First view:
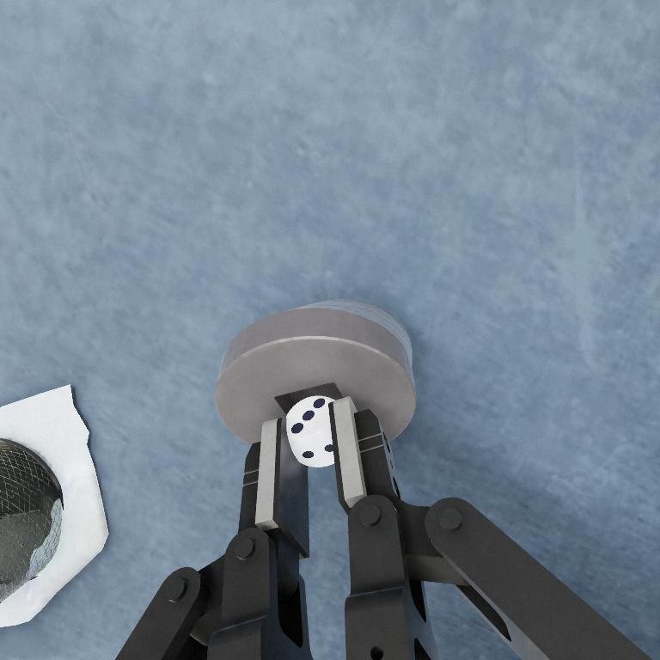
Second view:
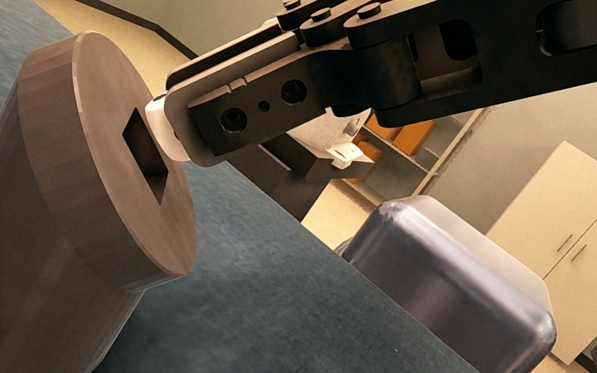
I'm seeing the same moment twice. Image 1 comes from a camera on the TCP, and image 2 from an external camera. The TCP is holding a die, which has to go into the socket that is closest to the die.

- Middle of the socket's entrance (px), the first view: [315, 408]
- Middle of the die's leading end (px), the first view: [317, 412]
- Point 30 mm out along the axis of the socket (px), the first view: [313, 486]
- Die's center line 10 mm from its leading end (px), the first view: [318, 435]
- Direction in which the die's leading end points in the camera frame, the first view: [-0.05, -0.61, 0.79]
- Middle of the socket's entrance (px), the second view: [147, 154]
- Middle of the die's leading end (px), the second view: [159, 133]
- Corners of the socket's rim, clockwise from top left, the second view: [135, 105], [168, 171], [160, 207], [121, 134]
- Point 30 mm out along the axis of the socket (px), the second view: [248, 119]
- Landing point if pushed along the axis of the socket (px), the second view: [142, 139]
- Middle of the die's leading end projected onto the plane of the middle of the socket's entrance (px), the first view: [317, 400]

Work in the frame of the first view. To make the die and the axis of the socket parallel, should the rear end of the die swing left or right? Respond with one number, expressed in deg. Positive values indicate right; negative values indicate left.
-2.9

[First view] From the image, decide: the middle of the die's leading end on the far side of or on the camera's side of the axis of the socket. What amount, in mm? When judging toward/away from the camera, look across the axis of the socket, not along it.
4.5 mm to the camera's side

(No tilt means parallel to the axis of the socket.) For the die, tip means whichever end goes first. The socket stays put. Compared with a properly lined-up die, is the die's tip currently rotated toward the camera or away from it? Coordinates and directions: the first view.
The tip is rotated 6.2° away from the camera.

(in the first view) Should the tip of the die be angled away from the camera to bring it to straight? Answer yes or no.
no
